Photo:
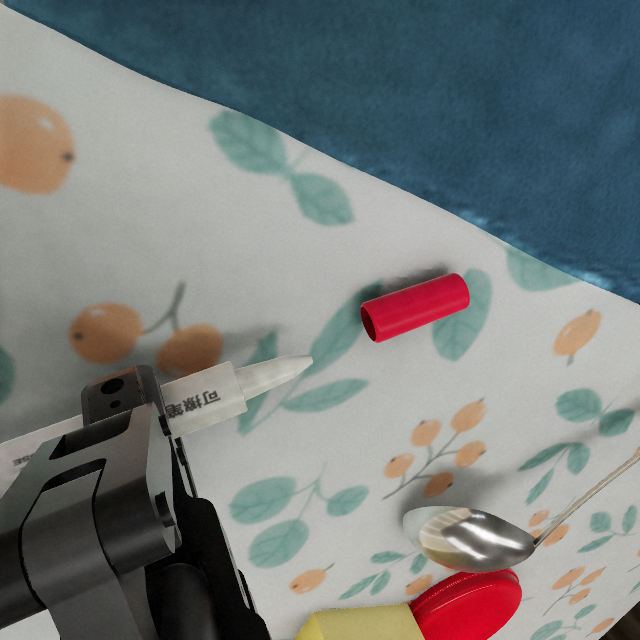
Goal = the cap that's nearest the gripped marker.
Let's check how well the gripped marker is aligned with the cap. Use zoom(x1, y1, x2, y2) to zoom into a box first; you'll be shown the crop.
zoom(220, 210, 450, 440)
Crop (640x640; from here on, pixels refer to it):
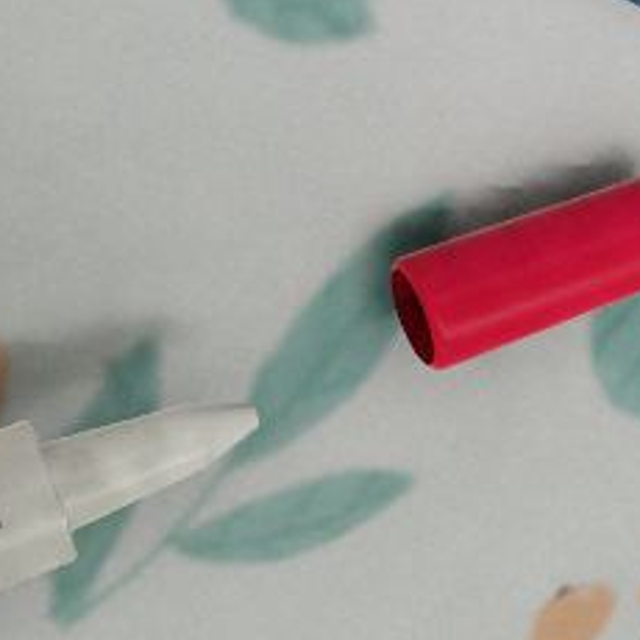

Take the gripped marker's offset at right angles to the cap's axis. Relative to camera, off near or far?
Near

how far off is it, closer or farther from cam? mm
closer, 7 mm

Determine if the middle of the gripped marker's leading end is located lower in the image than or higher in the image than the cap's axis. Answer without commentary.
Lower

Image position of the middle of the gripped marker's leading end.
(255, 413)

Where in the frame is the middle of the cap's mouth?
(412, 317)

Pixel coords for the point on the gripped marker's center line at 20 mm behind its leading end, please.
(100, 471)

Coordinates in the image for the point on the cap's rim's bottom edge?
(430, 365)

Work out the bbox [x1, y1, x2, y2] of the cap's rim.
[391, 268, 433, 365]

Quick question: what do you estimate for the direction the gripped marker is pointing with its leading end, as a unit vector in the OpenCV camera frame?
[0.92, -0.33, 0.22]

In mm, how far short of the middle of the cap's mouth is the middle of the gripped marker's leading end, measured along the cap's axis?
25 mm

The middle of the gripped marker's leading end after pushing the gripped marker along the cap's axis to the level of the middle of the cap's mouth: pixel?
(437, 345)
